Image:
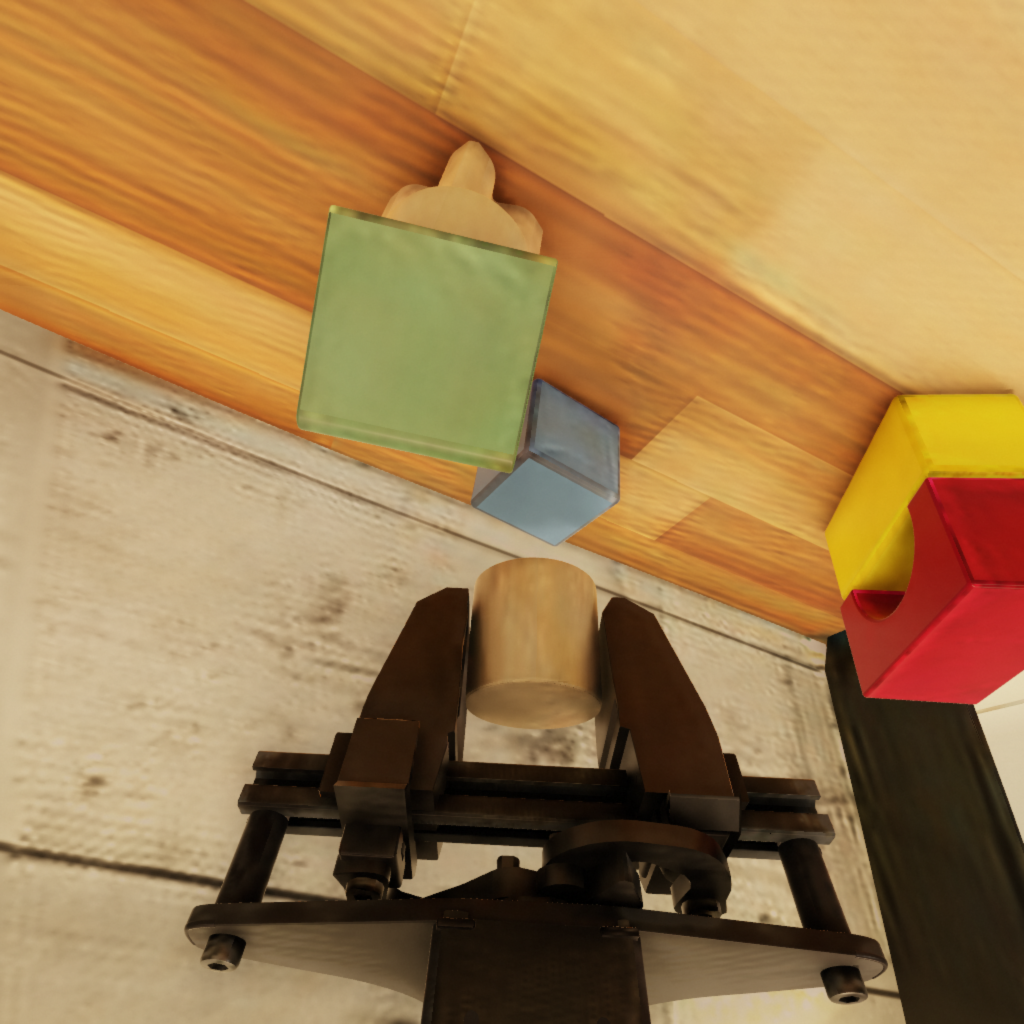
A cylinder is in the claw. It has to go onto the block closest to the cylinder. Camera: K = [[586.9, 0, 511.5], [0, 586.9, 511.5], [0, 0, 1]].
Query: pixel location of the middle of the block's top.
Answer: (542, 505)
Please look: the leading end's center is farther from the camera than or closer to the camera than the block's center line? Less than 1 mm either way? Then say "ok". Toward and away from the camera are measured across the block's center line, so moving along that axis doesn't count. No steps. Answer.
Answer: ok
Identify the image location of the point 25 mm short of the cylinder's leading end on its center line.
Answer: (533, 690)
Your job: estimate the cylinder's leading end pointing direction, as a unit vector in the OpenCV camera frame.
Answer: [0.04, -0.79, 0.61]
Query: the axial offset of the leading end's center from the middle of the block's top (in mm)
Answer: 25.8 mm
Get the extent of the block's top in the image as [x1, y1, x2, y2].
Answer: [468, 450, 622, 549]
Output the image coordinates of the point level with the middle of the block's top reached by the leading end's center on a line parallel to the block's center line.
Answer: (543, 506)
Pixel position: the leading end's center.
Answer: (534, 589)
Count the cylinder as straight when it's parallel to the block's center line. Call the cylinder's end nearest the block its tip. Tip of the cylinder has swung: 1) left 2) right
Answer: 1
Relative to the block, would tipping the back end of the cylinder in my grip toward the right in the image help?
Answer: No
